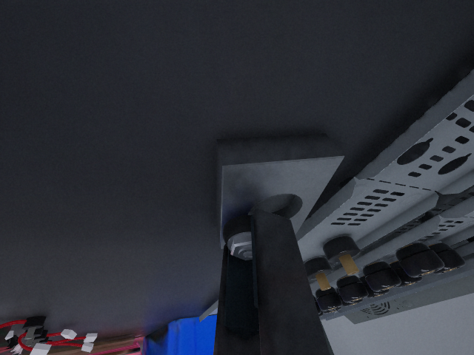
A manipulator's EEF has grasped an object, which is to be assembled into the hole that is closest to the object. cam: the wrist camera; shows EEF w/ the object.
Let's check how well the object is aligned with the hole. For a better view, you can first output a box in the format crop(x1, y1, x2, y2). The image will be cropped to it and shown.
crop(170, 160, 340, 330)
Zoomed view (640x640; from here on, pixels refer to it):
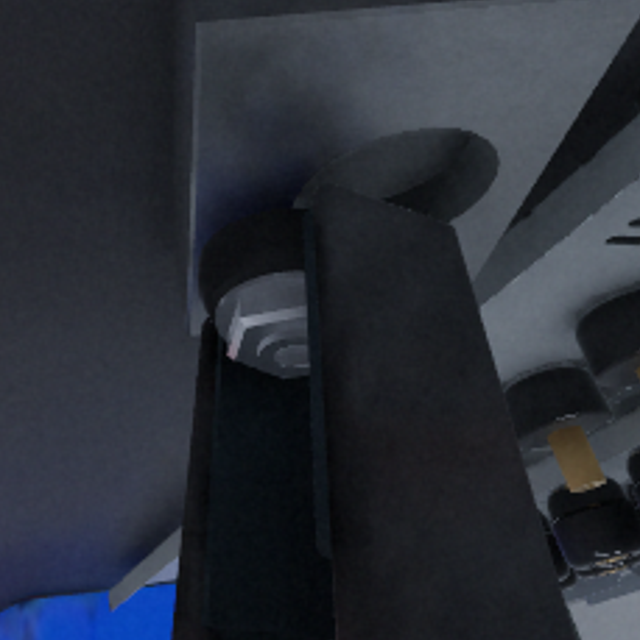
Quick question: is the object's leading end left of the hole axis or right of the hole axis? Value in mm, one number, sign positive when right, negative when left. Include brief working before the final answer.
Leading end at (292, 265), hole at (395, 194)
Gap along the axis ≈ 4.3 mm
Pushed straight in, it lands at (286, 241)
Its miss has a component of 118.2 px left
Scale that way ≈ 6.31 px/mm
Offset = 118.2 / 6.31 = 18.7 mm
=> -18.7
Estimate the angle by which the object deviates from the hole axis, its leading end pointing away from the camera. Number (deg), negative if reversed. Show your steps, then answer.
Leading end at (292, 265)
10 mm back along its center line: (296, 324)
If it were straight, that would be at (308, 326)
The difference has a component of 3.8 px towards the camera
At about 2.69 px/mm, that's 3.8 / 2.69 = 1.4 mm
Its rear end leans asin(1.4 / 10) = 8° that way, so its leading end points away from the camera
=> 8
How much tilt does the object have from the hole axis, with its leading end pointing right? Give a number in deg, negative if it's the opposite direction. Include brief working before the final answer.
Leading end at (292, 265)
10 mm back along its center line: (296, 324)
If it were straight, that would be at (308, 326)
The difference has a component of 10.5 px left
At about 6.73 px/mm, that's 10.5 / 6.73 = 1.6 mm
Its rear end leans asin(1.6 / 10) = 9° that way, so its leading end points right
=> 9
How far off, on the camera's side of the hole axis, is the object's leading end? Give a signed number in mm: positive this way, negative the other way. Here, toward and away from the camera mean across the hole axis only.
-4.3
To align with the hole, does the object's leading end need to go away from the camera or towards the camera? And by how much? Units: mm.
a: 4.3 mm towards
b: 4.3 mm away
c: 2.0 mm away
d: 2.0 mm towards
a
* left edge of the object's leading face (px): (202, 279)
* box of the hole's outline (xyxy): [291, 127, 498, 249]
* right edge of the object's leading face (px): (386, 250)
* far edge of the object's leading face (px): (310, 312)
